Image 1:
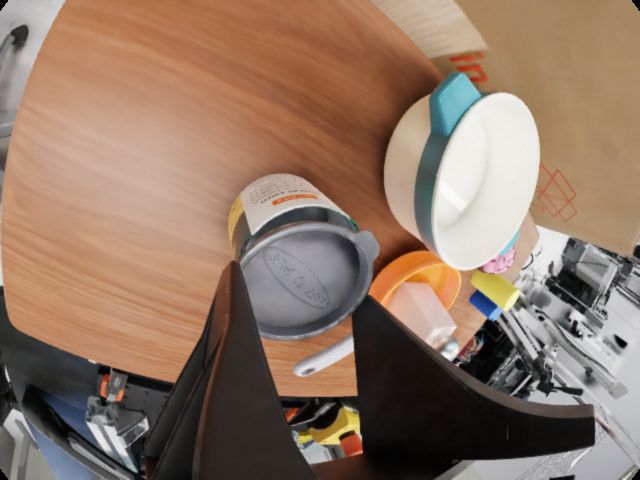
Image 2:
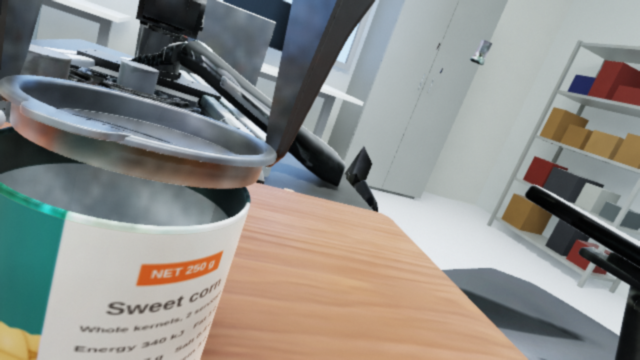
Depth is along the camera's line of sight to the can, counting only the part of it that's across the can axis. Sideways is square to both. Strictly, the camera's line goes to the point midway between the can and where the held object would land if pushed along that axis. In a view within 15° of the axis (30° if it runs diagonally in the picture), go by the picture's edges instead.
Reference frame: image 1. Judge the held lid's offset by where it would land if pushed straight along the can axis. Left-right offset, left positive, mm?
4.2 mm
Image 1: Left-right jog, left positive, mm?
-4.2 mm
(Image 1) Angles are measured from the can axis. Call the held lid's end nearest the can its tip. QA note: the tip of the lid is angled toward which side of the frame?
Right
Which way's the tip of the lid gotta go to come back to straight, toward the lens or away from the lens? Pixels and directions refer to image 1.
Away
